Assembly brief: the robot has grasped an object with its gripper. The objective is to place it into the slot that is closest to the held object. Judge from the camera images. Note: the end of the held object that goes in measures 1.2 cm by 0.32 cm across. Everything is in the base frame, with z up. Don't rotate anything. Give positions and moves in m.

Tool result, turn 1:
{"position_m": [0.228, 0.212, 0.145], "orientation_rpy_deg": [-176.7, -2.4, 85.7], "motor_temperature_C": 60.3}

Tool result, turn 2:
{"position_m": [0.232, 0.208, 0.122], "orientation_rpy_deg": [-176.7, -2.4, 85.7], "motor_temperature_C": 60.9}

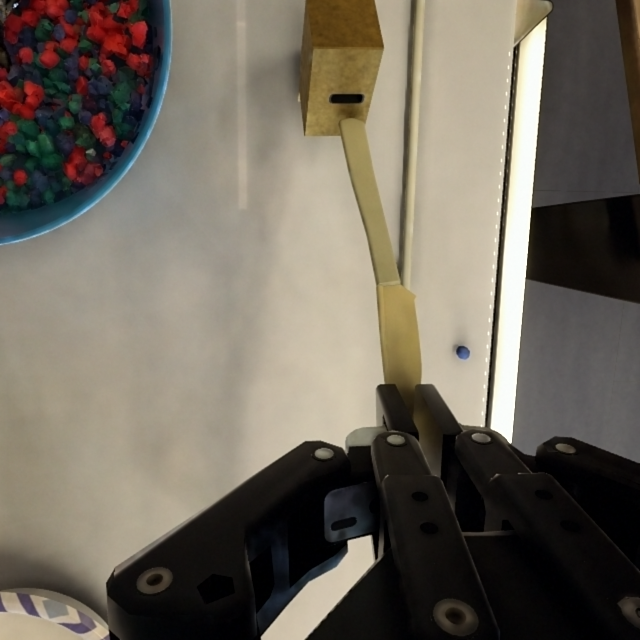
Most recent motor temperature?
60.9 C

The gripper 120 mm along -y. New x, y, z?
[0.232, 0.088, 0.122]
